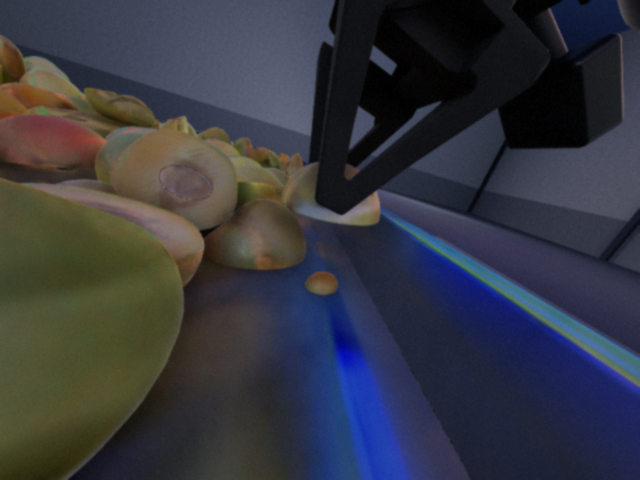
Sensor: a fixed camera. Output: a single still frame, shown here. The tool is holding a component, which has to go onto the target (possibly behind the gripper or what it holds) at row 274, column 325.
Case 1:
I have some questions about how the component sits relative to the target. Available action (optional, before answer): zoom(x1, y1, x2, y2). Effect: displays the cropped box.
zoom(250, 160, 380, 290)
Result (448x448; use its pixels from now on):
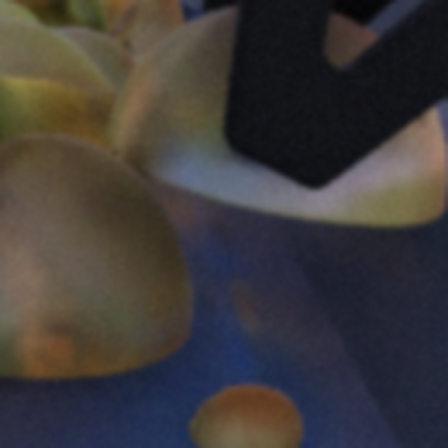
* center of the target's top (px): (259, 393)
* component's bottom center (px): (274, 169)
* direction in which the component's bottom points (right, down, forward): [-0.19, 0.91, 0.36]
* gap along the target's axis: 40 mm
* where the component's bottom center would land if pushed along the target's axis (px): (214, 374)
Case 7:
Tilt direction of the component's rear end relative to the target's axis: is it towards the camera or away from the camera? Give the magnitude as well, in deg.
towards, 1°
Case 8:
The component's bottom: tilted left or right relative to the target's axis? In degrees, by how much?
right, 4°
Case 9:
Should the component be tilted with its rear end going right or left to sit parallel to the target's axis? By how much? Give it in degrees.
right, 4°
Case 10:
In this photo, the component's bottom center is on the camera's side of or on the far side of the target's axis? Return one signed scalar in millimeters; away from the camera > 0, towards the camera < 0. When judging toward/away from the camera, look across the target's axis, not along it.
2
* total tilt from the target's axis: 4°
